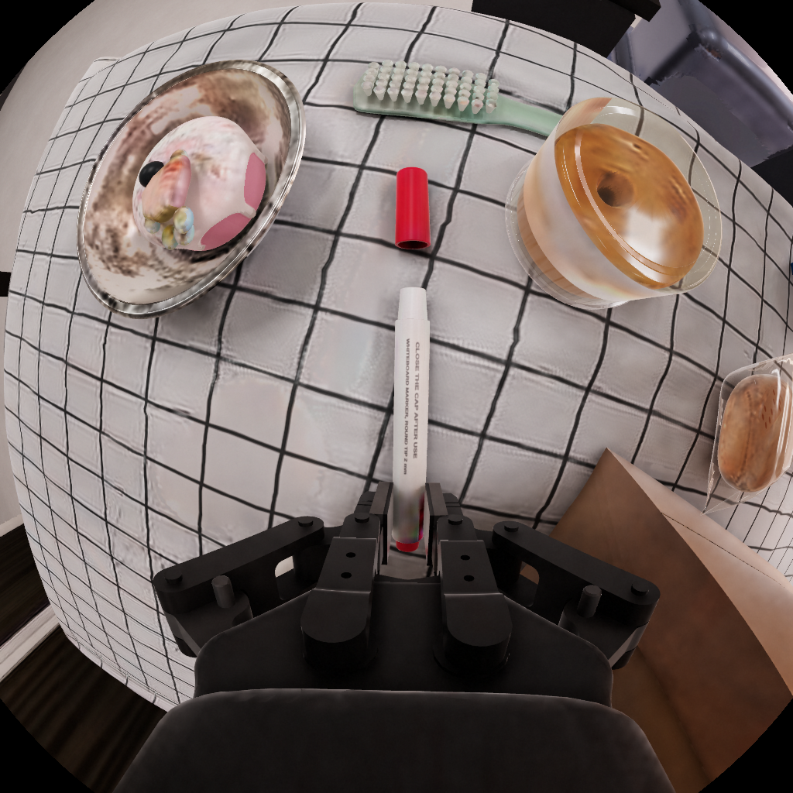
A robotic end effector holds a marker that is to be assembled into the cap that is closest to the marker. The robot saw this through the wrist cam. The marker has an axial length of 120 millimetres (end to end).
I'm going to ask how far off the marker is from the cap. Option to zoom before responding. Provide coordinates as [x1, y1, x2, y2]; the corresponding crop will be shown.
[320, 210, 520, 410]
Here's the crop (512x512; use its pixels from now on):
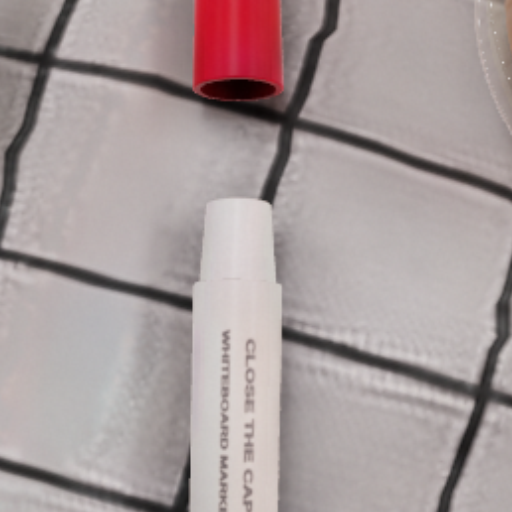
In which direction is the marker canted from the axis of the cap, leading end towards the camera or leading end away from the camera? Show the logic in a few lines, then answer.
If it were straight, the marker would be seen about 81° from end-on
It's seen about 77° from end-on
Its back end leans 81 - 77 = 4° towards the camera, so its leading end points away from the camera
Final answer: Away
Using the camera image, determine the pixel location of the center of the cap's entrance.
(238, 89)
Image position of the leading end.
(238, 204)
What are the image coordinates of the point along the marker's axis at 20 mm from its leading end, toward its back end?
(237, 319)
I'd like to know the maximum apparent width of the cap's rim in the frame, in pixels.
77
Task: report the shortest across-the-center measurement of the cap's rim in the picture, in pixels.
20
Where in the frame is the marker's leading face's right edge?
(271, 204)
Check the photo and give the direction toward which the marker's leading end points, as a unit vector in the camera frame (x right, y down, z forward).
[0.02, -1.00, -0.08]
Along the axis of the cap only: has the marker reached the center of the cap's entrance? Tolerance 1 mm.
No
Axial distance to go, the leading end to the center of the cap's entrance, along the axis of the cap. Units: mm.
21.2 mm
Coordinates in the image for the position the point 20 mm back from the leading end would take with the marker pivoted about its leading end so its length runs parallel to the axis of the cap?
(238, 320)
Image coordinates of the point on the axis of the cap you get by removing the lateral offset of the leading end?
(238, 206)
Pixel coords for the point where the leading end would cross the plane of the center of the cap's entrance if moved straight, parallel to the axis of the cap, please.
(237, 86)
